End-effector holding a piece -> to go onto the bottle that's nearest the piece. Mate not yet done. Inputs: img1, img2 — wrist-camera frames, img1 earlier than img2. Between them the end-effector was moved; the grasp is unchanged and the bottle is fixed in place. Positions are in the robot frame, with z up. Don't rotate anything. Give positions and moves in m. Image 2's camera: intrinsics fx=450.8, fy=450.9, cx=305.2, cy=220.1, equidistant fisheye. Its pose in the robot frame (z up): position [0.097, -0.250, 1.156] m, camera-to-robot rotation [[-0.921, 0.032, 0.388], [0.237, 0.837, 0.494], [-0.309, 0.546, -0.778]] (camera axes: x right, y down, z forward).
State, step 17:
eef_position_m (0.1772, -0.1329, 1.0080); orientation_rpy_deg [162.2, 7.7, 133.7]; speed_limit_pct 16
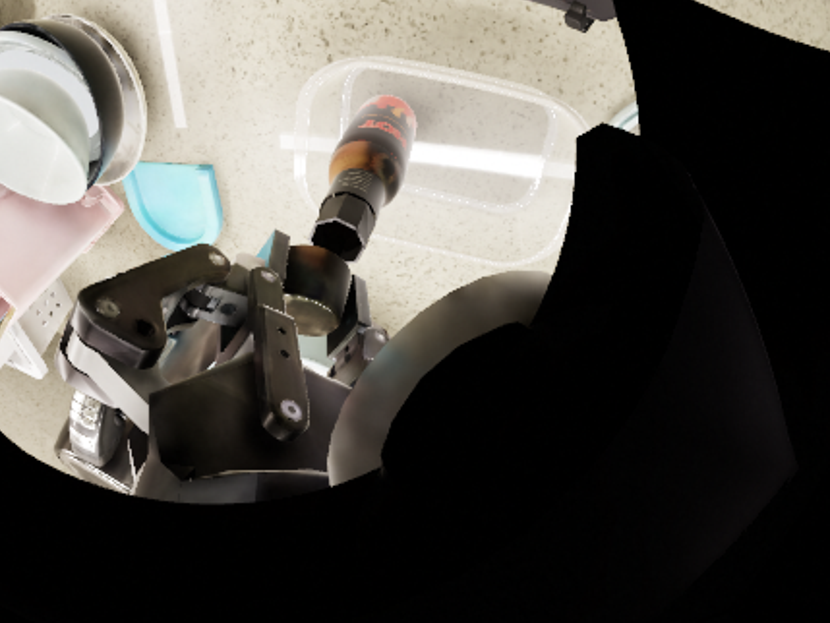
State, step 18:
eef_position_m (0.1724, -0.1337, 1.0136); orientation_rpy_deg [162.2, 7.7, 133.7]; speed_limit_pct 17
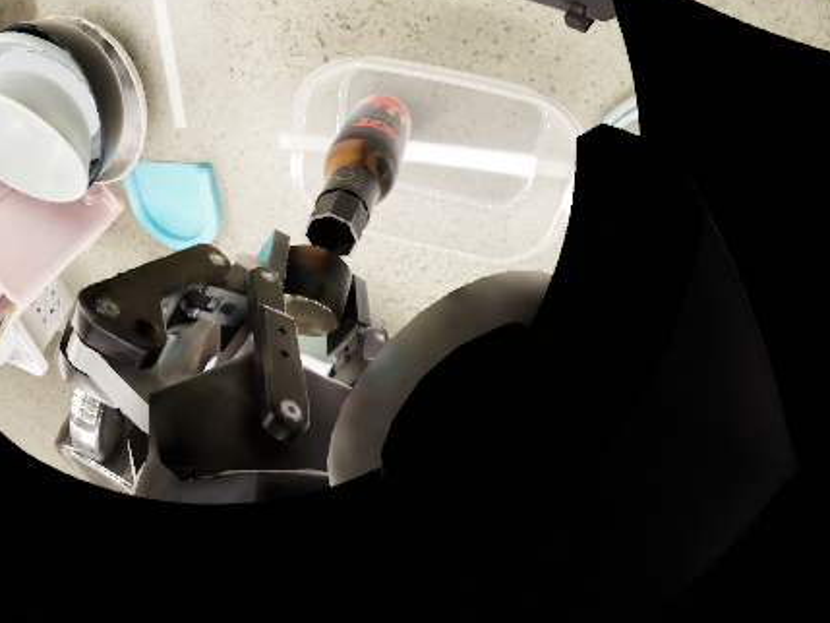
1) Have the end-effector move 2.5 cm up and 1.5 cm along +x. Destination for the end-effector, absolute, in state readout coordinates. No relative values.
(0.1874, -0.1337, 1.0386)

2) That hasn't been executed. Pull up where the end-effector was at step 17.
(0.1772, -0.1329, 1.0080)

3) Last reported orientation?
[162.2, 7.7, 133.7]
